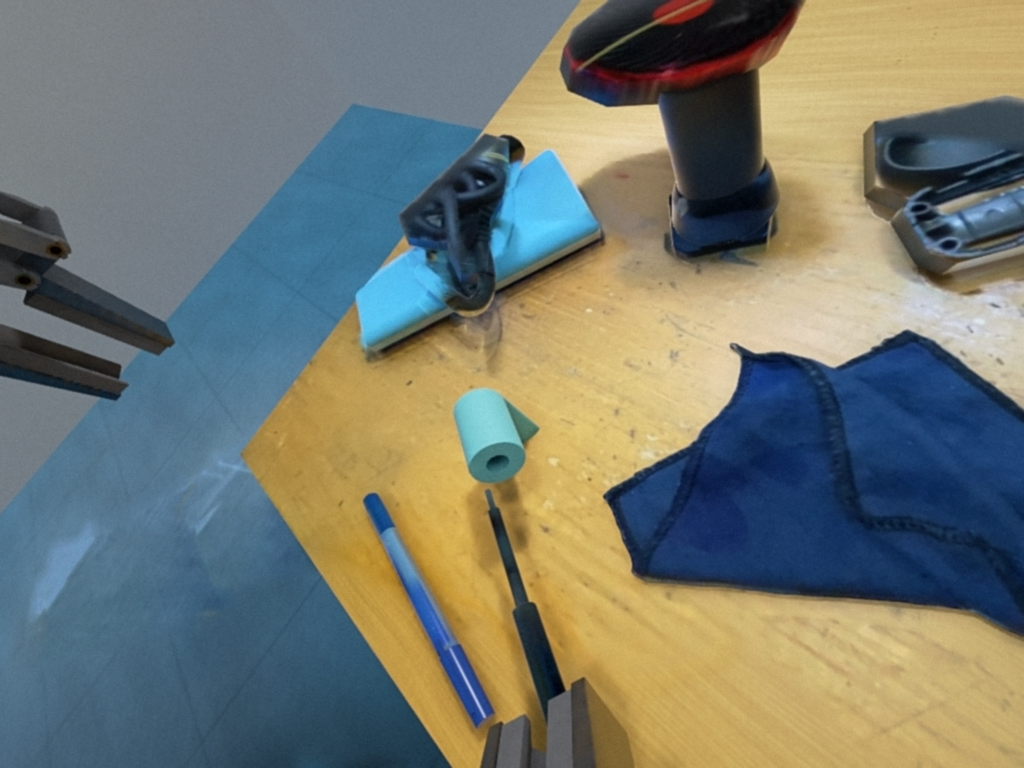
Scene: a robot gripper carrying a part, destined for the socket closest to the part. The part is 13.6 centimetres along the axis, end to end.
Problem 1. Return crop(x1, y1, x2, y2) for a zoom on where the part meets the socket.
crop(430, 400, 570, 540)
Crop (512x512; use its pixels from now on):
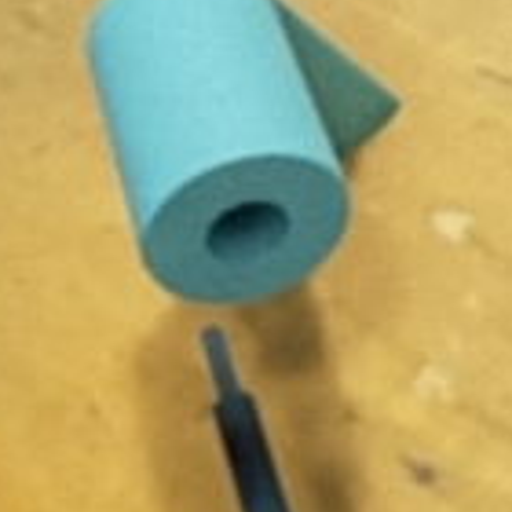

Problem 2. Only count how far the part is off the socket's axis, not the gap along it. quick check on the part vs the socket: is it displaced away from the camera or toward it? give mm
away from the camera, 9.1 mm

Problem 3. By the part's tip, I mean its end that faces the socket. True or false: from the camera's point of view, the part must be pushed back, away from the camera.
False

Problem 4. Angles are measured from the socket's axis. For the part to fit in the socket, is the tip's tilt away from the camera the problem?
No

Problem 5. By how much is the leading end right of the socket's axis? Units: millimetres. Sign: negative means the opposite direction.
-7.1

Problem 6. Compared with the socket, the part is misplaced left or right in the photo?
Left

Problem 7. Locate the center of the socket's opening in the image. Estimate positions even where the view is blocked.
(247,231)

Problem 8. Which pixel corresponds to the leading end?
(210,332)

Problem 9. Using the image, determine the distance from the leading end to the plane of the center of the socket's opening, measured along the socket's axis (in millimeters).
4.0 mm

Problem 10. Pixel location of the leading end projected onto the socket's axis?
(257,259)

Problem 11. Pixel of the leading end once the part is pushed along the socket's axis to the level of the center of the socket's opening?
(202,304)
